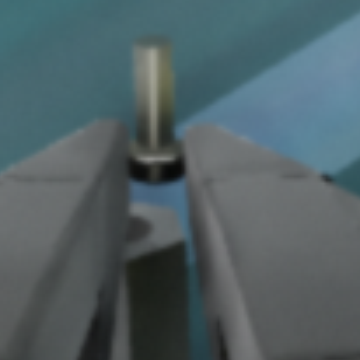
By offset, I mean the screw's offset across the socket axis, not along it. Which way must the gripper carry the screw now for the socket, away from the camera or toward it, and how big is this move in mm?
Away from the camera, 8.3 mm.

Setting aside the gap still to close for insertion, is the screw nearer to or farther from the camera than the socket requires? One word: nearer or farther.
nearer

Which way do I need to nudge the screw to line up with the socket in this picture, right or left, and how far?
Left, 4.5 mm

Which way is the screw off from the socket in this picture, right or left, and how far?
Right, 4.5 mm
